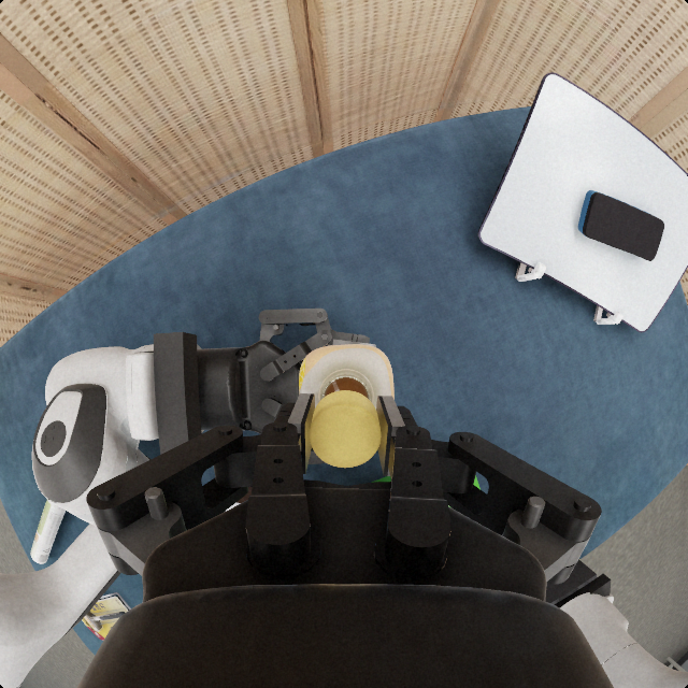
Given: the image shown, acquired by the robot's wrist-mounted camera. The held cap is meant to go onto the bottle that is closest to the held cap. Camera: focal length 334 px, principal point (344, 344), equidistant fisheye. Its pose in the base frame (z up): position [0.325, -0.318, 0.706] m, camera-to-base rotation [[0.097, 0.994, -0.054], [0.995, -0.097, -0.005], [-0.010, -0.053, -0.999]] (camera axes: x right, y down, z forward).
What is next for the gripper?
Swing the held cap's back end 13° toward the top of the picture, pivoting on its leading end. Move the held cap 8.8 mm toward the top of the picture. Then slide it straight on.
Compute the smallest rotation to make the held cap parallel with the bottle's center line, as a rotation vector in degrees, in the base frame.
[-1, -13, 0]
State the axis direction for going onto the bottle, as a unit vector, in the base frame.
[0.00, 0.00, -1.00]
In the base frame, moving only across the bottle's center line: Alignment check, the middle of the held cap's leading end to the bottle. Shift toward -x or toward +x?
-x
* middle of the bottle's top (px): (346, 400)
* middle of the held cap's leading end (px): (345, 421)
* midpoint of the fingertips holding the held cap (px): (345, 419)
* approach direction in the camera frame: [0.01, 0.05, 1.00]
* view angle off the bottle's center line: 7°
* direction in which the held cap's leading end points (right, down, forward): [0.00, -0.18, 0.98]
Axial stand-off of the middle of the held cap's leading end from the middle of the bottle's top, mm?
Hard to tell when looking along the axis: probably 0 to 17 mm. A look from the side would help.
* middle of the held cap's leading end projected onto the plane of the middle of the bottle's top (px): (345, 418)
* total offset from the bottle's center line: 8.8 mm
